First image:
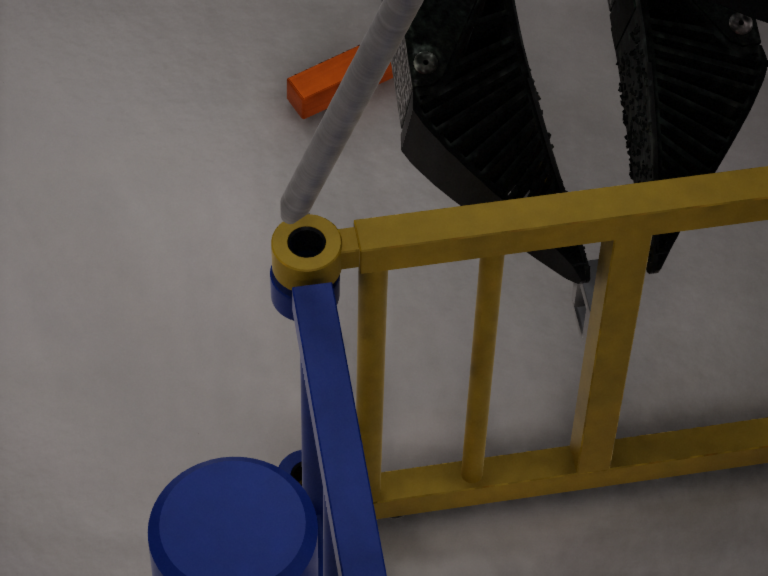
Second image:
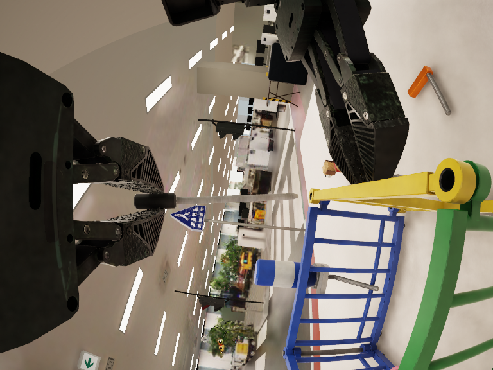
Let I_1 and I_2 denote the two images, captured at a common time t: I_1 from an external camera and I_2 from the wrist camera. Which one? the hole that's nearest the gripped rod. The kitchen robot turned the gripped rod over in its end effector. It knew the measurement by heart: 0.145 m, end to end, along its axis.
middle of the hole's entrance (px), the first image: x=306, y=241
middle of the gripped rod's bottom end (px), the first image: x=289, y=216
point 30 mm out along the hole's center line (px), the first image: x=305, y=148
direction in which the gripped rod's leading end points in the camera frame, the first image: [-0.28, 0.45, 0.85]
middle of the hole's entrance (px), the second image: x=310, y=195
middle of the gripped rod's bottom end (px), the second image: x=297, y=196
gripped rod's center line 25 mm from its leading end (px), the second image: x=272, y=197
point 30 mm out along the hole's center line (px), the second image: x=279, y=191
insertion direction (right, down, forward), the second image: [0.99, 0.12, 0.01]
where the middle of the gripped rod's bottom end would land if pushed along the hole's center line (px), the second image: x=309, y=197
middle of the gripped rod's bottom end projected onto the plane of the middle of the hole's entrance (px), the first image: x=289, y=251
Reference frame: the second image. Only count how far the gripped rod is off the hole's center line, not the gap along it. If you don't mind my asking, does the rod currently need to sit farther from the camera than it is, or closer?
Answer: closer
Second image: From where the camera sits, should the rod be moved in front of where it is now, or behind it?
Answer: in front
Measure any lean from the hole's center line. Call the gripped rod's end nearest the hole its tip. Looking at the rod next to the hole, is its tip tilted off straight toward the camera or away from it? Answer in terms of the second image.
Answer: Its tip is tilted off away from the camera.
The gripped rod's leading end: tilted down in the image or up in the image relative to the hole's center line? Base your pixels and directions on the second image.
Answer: up
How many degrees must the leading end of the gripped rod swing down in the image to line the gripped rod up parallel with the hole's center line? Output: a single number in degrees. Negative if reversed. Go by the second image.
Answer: 8
